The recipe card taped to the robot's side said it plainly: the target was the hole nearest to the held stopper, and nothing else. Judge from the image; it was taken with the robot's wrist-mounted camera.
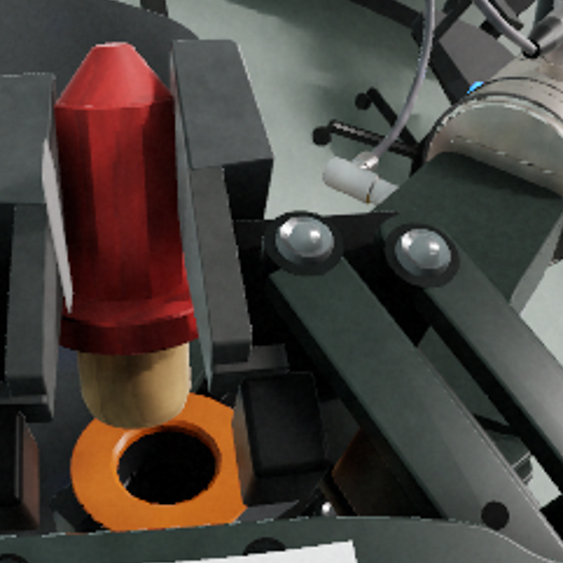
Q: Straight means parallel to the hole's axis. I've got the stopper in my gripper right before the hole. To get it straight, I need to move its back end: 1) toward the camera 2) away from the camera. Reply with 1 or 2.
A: 1
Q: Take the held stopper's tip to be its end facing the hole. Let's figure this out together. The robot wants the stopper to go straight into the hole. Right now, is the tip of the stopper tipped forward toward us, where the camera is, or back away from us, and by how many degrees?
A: Forward toward us, 14.8 degrees.
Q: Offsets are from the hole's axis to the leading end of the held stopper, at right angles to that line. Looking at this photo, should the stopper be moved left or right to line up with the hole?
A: It should be moved right.
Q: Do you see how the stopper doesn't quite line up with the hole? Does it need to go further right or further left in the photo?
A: It needs to go further right.
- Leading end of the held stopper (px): [137, 403]
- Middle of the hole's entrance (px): [165, 460]
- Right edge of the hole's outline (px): [217, 455]
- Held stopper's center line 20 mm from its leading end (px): [125, 261]
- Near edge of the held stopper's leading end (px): [139, 432]
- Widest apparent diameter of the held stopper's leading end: 102 px
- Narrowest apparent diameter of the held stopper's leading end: 56 px
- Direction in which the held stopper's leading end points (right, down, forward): [0.04, 0.95, 0.29]
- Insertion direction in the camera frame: [0.04, 0.85, 0.53]
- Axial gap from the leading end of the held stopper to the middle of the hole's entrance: 13 mm
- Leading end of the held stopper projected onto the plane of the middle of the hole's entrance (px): [144, 462]
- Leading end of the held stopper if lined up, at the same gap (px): [160, 401]
